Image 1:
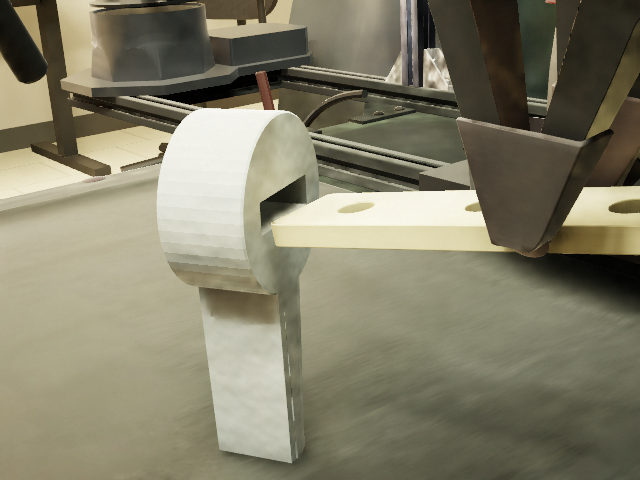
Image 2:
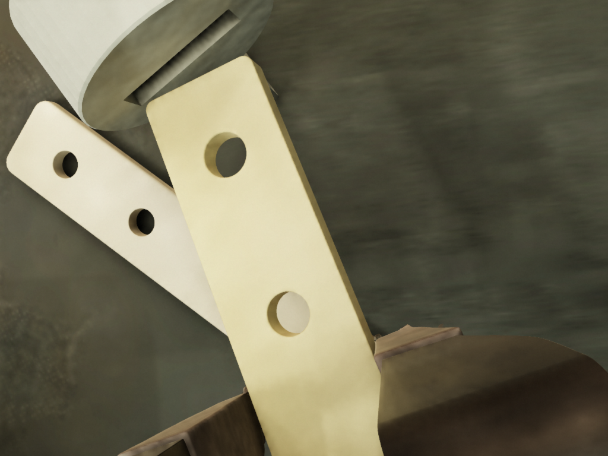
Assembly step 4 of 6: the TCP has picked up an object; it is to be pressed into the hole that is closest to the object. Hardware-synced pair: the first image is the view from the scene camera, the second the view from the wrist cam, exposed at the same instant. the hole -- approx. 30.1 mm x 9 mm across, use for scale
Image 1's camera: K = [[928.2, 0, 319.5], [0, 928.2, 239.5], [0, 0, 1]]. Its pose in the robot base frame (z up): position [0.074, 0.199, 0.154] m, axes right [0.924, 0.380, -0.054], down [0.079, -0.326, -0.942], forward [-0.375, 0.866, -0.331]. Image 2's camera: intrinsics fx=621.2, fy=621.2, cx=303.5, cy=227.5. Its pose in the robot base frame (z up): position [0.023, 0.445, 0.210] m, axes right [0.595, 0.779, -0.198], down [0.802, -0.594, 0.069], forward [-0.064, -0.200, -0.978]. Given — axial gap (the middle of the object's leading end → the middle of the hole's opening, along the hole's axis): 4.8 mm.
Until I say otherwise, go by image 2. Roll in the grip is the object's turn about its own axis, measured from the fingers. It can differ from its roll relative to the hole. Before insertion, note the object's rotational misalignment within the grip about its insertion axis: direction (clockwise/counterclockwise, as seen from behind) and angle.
Counterclockwise, 3°
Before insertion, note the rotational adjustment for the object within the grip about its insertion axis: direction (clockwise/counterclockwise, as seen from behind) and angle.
Clockwise, 3°
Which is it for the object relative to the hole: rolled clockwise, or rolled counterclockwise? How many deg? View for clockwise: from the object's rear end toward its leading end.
Counterclockwise, 2 degrees
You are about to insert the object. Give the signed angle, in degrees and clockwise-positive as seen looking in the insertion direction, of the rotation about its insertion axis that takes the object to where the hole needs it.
+2°
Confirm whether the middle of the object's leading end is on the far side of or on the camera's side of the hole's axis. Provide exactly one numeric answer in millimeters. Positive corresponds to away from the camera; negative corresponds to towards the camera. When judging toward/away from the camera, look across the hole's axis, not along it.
4.0
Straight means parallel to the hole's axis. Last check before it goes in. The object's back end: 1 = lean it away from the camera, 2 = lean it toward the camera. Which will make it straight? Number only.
1
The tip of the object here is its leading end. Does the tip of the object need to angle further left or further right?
Further left
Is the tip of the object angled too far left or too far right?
Too far right
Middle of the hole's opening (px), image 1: (284,203)
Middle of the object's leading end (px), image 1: (300,219)
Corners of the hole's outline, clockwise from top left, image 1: (259,203), (305,174), (306,204), (261,236)
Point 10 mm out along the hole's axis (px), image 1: (318,206)
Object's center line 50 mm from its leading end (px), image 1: (462,219)
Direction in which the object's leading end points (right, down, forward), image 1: [-0.79, -0.01, 0.61]
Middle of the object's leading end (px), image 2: (199,82)
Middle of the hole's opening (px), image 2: (182,59)
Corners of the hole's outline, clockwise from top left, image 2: (122,100), (228,8), (240,20), (141,105)
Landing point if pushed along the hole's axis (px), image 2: (187,65)
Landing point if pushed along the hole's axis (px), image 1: (284,218)
